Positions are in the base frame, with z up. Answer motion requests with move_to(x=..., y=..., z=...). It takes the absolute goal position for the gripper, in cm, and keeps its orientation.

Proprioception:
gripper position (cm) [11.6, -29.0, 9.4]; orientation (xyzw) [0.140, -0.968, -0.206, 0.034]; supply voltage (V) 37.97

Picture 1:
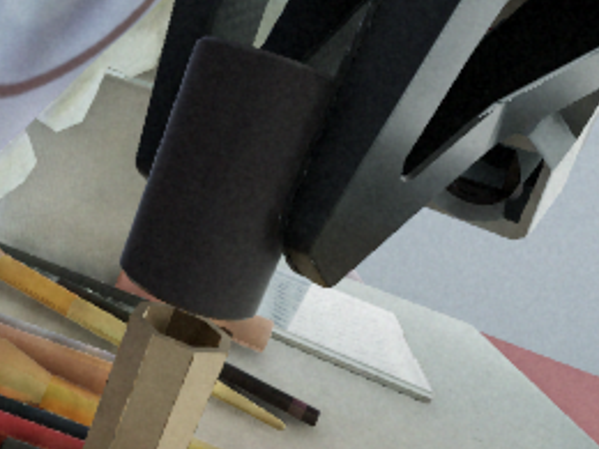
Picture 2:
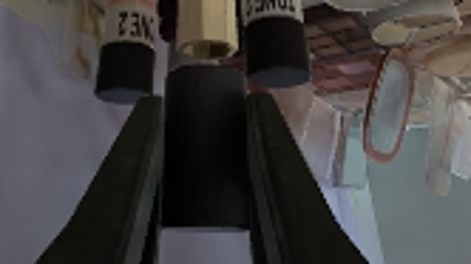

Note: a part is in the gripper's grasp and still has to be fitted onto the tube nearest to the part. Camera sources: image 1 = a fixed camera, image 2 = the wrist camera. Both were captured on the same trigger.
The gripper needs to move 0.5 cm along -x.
move_to(x=11.1, y=-29.0, z=9.4)
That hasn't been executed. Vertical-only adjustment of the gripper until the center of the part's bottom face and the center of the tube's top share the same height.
move_to(x=11.6, y=-29.0, z=8.9)
